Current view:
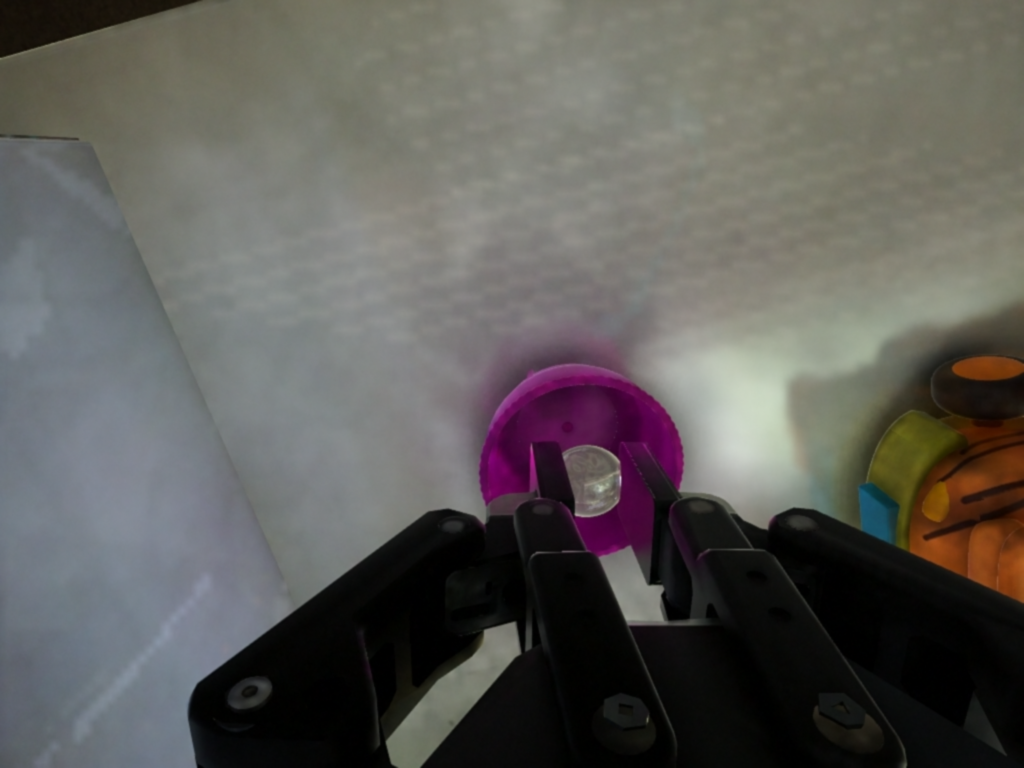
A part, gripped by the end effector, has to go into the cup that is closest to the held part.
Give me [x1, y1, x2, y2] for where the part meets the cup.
[400, 360, 740, 700]
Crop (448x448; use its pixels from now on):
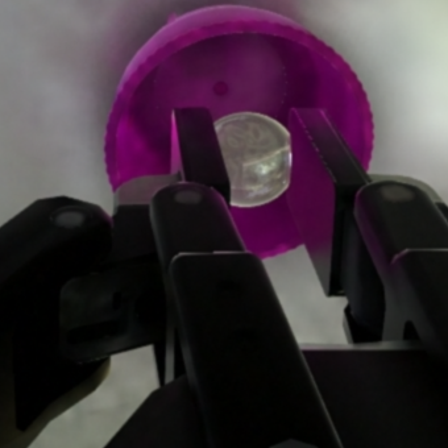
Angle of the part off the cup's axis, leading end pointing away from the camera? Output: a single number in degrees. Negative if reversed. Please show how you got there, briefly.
Leading end at x=244, y=154
10 mm back along its center line: x=251, y=176
If it were straight, that would be at x=252, y=178
The difference has a component of 2.7 px toward the camera
At about 4.29 px/mm, that's 2.7 / 4.29 = 0.6 mm
Its rear end leans asin(0.6 / 10) = 3° that way, so its leading end points away from the camera
Final answer: 3
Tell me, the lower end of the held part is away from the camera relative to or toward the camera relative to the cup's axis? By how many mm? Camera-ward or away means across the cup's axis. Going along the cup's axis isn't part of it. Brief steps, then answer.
Leading end at x=244, y=154, cup at x=240, y=150
Gap along the axis ≈ 3.0 mm
Pushed straight in, it lands at x=242, y=148
Its miss has a component of 1.4 px toward the camera
Scale that way ≈ 4.05 px/mm
Offset = 1.4 / 4.05 = 0.3 mm
Final answer: Toward, 0.3 mm
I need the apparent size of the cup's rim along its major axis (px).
250 px
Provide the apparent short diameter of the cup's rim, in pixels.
219 px
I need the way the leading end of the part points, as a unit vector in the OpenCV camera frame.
[-0.04, -0.28, 0.96]
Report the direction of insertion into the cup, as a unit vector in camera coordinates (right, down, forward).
[-0.05, -0.34, 0.94]
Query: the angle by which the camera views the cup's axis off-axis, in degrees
30°
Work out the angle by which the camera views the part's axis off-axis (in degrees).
27°
